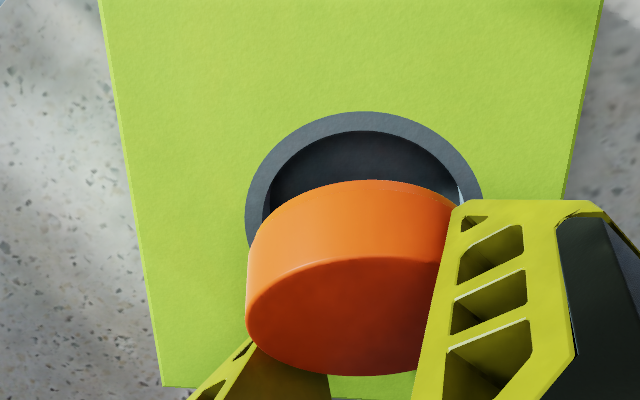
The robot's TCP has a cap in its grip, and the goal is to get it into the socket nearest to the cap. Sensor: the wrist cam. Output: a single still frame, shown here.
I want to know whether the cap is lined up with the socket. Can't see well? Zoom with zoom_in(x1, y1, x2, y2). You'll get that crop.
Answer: zoom_in(260, 30, 630, 400)
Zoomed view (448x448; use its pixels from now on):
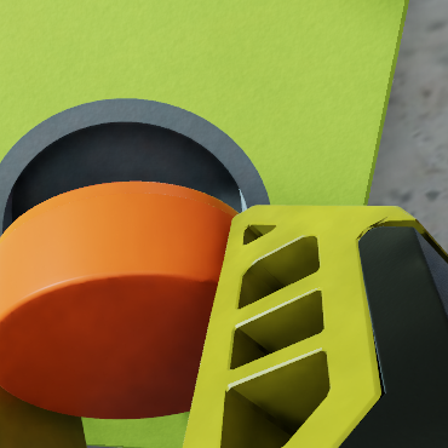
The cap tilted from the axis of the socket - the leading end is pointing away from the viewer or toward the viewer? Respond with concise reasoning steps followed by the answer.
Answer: If it were straight, the cap would be seen about 30° from end-on
It's seen about 55° from end-on
Its back end leans 55 - 30 = 25° away from the viewer, so its leading end points toward the viewer
Answer: toward
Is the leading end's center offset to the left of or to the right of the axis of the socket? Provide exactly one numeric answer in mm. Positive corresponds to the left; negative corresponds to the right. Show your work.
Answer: Leading end at (124, 272), socket at (123, 240)
Gap along the axis ≈ 15.6 mm
Pushed straight in, it lands at (125, 234)
Its miss has a component of 1.5 px to the right
Scale that way ≈ 4.76 px/mm
Offset = 1.5 / 4.76 = 0.3 mm
Answer: -0.3
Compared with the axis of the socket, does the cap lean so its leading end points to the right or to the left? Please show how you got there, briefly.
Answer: Leading end at (124, 272)
10 mm back along its center line: (127, 318)
If it were straight, that would be at (123, 301)
The difference has a component of 5.3 px to the right
At about 5.72 px/mm, that's 5.3 / 5.72 = 0.9 mm
Its back end leans asin(0.9 / 10) = 5° that way, so its leading end points to the left
Answer: left
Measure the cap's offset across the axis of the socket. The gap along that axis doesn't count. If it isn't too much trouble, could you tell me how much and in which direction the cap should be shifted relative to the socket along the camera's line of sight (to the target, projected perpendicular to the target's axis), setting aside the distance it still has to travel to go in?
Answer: 1.4 mm away from the camera
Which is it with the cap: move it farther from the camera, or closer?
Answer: Move it farther from the camera, 1.4 mm.
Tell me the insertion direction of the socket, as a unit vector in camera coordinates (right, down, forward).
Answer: [0.09, -0.41, 0.91]
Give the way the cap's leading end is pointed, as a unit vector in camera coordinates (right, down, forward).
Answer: [-0.01, -0.75, 0.66]
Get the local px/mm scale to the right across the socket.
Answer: 4.7
